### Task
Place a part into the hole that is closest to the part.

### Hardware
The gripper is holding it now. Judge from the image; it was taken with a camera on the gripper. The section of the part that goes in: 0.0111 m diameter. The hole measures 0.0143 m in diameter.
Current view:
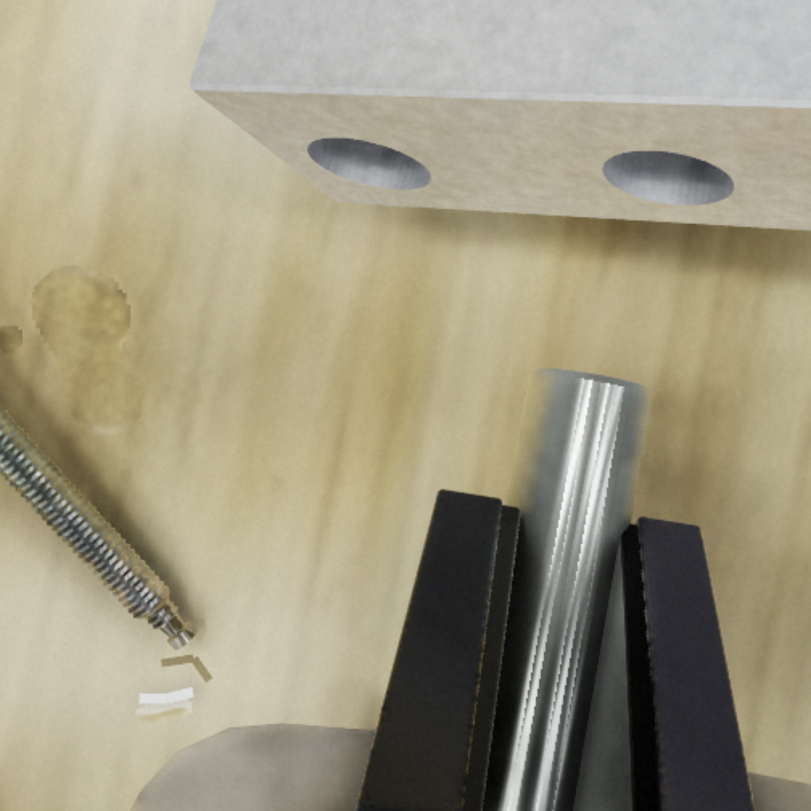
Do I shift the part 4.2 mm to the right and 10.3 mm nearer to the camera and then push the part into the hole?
Not yet. That move goes the wrong way. Swing the part's rear end 6 deg nearer to the camera, pivoting on its leading end. Move the part 4.2 mm to the right and 10.3 mm further from the camera. Then guide it straight in.
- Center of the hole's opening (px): [667, 179]
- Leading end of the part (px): [592, 378]
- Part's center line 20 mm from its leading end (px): [550, 611]
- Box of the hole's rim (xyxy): [602, 150, 734, 205]
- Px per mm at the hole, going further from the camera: 3.6
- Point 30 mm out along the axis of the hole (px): [624, 460]
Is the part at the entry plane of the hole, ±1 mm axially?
No
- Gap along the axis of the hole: 24.5 mm
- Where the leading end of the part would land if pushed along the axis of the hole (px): [633, 132]
